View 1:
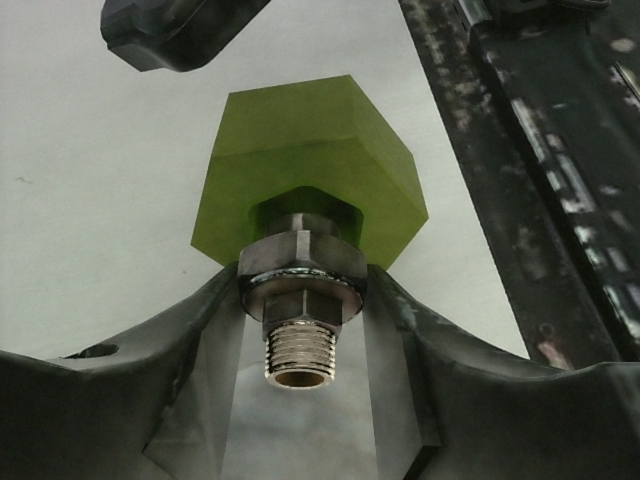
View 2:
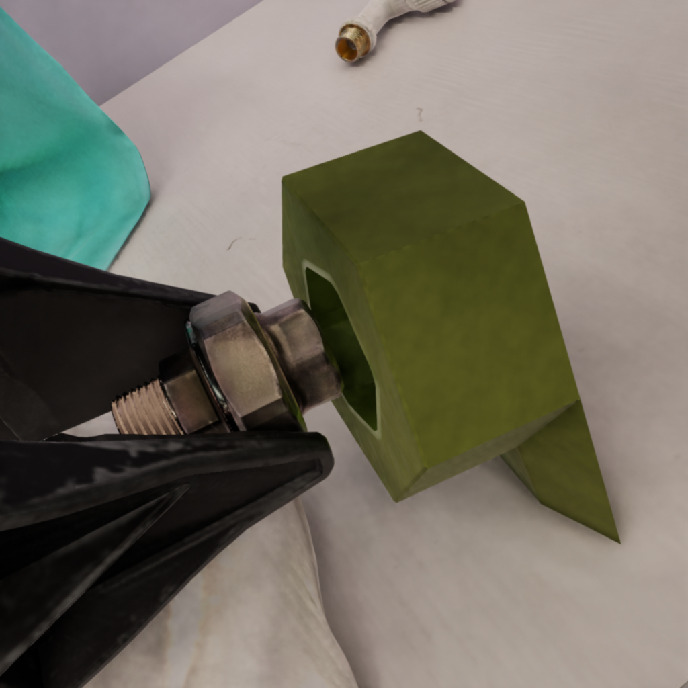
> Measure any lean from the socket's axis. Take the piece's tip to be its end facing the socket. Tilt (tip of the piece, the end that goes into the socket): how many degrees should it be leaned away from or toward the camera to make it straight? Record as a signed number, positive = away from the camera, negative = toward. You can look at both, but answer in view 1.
6.2°

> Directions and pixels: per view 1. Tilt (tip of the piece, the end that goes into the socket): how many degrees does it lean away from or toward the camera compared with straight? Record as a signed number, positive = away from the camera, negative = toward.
-6.2°

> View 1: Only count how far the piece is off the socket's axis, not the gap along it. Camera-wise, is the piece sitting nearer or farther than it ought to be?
nearer

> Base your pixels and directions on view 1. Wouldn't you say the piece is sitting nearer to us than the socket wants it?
Yes

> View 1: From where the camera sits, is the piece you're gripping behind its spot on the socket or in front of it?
In front
